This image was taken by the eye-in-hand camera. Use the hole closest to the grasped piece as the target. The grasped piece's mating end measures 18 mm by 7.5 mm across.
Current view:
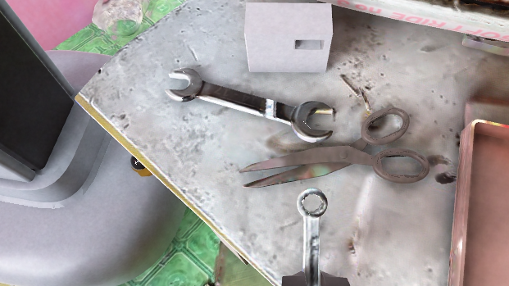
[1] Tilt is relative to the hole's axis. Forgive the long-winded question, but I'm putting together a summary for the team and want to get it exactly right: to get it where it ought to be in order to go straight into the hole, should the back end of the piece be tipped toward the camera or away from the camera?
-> Toward
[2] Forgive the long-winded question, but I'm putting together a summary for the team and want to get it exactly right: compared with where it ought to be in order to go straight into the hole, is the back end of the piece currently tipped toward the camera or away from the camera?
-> Away
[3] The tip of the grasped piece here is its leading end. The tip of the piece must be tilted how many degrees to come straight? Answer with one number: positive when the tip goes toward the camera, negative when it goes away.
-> -26.5°
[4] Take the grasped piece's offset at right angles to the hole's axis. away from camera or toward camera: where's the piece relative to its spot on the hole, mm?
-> toward camera, 13.4 mm
